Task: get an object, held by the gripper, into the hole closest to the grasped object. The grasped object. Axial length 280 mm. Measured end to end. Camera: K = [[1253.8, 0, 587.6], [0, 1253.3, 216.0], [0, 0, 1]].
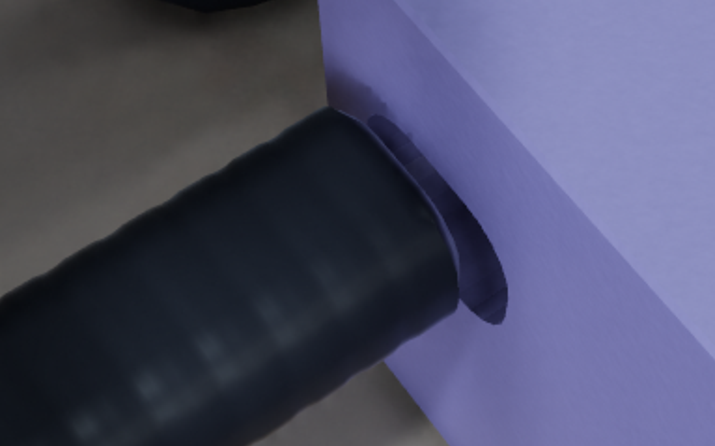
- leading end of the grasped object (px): [401, 200]
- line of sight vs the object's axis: 74.1 deg
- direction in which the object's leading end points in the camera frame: [0.76, -0.52, 0.38]
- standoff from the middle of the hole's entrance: 0.27 cm
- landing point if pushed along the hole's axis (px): [419, 190]
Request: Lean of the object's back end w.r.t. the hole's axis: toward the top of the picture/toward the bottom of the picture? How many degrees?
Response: down, 1.5 deg
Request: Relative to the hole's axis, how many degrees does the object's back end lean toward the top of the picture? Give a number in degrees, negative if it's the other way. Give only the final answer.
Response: -1.5
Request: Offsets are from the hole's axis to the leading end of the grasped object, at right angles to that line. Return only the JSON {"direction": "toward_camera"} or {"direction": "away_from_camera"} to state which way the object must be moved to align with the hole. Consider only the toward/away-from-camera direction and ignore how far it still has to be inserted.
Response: {"direction": "away_from_camera"}
